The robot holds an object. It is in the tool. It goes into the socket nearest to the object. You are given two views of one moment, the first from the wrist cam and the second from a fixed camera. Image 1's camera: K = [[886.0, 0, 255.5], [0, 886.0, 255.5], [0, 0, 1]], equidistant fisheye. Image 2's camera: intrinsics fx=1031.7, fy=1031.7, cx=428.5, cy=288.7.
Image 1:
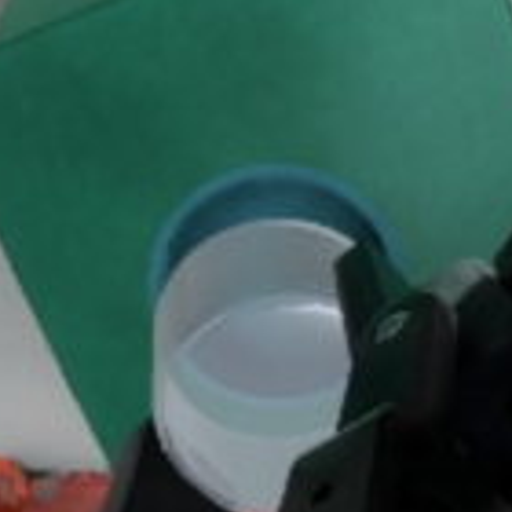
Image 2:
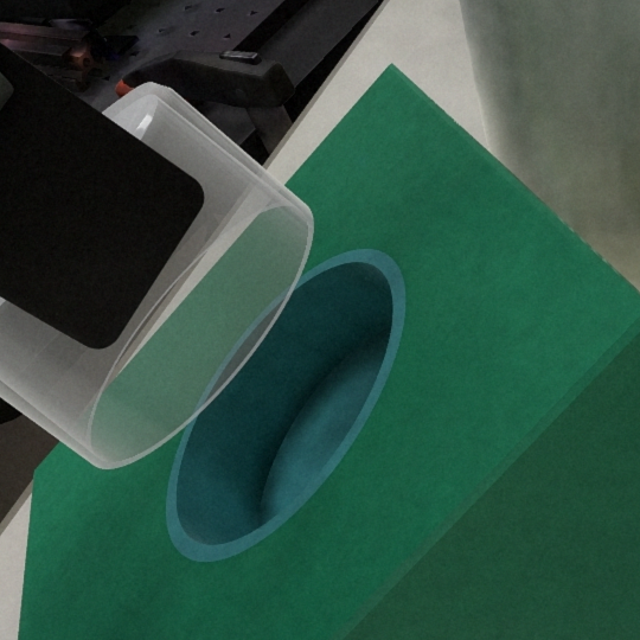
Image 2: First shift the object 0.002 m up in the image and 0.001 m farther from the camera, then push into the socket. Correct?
No. That move goes the wrong way. Tilt the object's back end 4° down in the image, pivoting on its leading end. Shift the object 0.002 m down in the image and 0.001 m farther from the camera. Then guide it straight in.
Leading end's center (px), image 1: (278, 337)
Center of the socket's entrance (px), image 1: (276, 293)
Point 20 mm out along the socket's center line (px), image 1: (276, 335)
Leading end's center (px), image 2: (197, 328)
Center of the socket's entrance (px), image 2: (279, 395)
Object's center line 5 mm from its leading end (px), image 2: (170, 306)
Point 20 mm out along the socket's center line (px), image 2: (169, 324)
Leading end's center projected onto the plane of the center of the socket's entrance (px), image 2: (288, 387)
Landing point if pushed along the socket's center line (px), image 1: (278, 302)
